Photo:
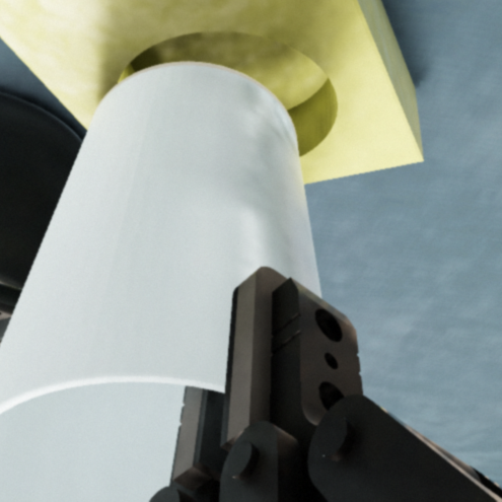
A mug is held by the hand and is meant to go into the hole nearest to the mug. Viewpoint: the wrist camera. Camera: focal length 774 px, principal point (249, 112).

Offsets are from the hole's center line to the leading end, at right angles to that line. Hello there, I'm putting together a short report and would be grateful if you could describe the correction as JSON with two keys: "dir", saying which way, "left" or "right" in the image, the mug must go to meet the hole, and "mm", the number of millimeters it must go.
{"dir": "right", "mm": 8.9}
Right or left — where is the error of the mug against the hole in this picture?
Left
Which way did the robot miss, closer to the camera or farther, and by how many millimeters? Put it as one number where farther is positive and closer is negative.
+7.8 mm
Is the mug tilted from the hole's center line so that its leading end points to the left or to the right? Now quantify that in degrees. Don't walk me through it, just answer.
0°
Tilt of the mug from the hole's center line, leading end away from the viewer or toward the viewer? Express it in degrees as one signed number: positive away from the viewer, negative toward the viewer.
+14
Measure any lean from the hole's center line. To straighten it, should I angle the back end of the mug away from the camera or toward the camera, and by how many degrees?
Away from the camera, 14 degrees
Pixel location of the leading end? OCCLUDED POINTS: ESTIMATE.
(193, 146)
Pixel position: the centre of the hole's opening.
(226, 109)
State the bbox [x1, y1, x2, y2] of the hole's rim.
[115, 31, 337, 171]
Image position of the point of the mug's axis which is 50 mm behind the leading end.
(179, 274)
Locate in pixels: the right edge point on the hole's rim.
(335, 119)
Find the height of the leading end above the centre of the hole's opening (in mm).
9.5 mm
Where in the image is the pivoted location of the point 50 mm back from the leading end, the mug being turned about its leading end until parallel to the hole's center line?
(177, 301)
